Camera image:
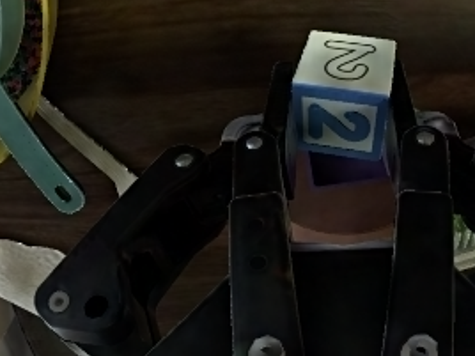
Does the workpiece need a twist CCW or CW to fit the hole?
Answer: It needs a 19° twist CCW.

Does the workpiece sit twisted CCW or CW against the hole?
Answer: It sits twisted 19° CW.

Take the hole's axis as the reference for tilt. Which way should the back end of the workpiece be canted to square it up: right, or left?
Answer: It should be canted left.

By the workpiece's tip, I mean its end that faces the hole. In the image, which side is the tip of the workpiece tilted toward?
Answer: Left

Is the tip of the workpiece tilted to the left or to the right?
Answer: The tip is tilted to the left.

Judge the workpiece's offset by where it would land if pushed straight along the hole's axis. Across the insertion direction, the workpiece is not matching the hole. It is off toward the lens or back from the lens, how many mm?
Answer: Toward the lens, 6 mm.

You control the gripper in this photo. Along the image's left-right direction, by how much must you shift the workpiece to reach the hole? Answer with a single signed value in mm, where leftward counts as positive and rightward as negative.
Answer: -1 mm

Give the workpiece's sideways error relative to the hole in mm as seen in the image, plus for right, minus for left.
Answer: -1 mm

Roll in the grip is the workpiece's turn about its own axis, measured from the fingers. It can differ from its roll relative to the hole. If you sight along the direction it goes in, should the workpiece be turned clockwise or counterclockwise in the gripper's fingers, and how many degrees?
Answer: Counterclockwise, 10 degrees

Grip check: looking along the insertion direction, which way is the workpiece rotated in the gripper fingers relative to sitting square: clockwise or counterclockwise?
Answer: Clockwise
